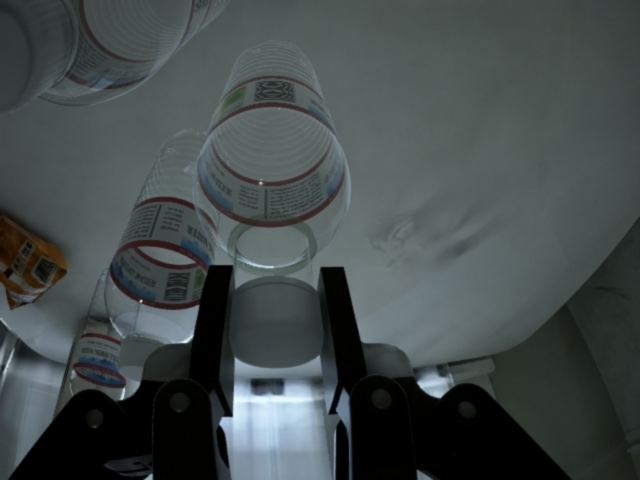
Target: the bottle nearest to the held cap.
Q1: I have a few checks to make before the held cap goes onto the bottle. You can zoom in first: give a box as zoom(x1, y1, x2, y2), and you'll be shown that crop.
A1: zoom(180, 200, 390, 410)
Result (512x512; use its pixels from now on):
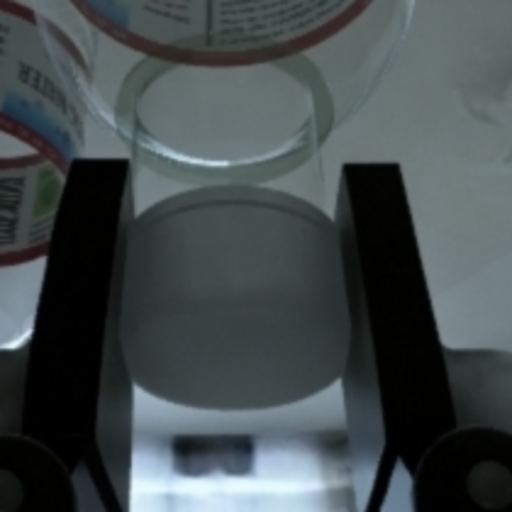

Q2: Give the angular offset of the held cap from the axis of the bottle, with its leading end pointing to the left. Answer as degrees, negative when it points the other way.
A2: -1

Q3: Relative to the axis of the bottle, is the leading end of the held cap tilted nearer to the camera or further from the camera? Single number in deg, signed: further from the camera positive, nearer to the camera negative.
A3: 5

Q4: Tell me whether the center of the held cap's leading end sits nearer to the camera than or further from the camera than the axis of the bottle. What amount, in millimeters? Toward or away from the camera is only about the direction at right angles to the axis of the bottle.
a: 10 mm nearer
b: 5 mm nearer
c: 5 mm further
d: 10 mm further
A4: c

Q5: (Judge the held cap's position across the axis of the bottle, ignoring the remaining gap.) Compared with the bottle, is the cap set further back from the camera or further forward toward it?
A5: Further back

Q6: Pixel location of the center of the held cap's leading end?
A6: [232, 261]

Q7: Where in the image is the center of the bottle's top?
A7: [224, 122]

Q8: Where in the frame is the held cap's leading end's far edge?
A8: [235, 323]

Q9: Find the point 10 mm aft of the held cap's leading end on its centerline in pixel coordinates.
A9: [235, 328]

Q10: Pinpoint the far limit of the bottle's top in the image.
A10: [227, 190]

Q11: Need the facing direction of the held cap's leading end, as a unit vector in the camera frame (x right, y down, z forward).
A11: [-0.11, -0.65, 0.75]

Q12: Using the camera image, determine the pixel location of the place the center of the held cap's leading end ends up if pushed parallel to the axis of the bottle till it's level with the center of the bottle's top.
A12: [228, 147]
